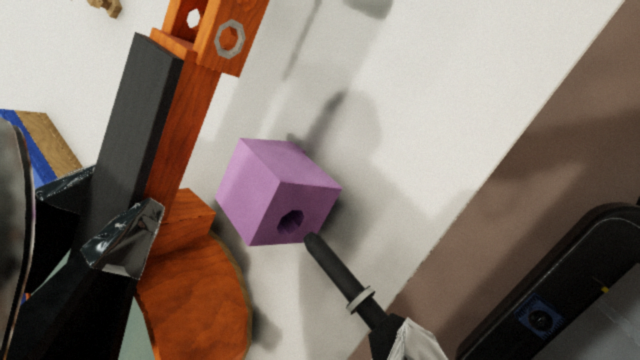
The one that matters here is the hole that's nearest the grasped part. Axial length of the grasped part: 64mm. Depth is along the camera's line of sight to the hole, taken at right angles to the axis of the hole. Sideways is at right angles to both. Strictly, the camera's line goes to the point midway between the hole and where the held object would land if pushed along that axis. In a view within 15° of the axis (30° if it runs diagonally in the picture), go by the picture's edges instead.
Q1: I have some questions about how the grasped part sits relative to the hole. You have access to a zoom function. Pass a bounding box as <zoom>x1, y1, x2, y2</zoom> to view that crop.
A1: <zoom>230, 170, 350, 290</zoom>
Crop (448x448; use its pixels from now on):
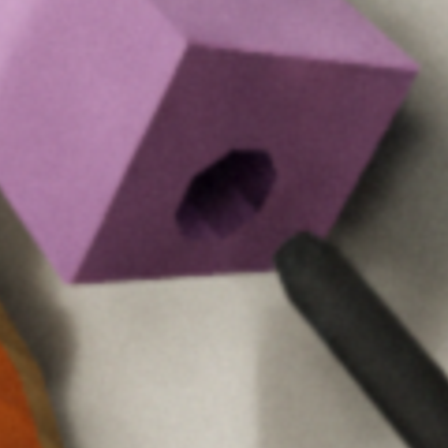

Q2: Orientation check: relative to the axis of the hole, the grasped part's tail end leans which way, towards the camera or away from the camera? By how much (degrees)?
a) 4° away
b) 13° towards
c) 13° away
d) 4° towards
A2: c

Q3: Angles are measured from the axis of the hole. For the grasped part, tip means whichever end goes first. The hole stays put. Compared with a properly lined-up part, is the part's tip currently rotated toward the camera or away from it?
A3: The tip is rotated 13° toward the camera.

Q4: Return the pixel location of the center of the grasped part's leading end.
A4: [289, 245]

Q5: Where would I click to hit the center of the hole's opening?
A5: [226, 196]

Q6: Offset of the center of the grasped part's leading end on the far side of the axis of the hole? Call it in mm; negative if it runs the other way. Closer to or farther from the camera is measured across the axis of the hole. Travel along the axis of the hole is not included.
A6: -2

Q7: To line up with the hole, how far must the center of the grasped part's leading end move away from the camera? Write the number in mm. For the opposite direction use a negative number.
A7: 2

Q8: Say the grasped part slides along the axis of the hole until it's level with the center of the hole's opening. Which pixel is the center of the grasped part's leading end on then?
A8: [232, 179]

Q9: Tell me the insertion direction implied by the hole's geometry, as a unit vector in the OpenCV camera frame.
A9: [-0.58, -0.54, 0.61]

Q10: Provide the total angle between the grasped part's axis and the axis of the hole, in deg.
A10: 13°
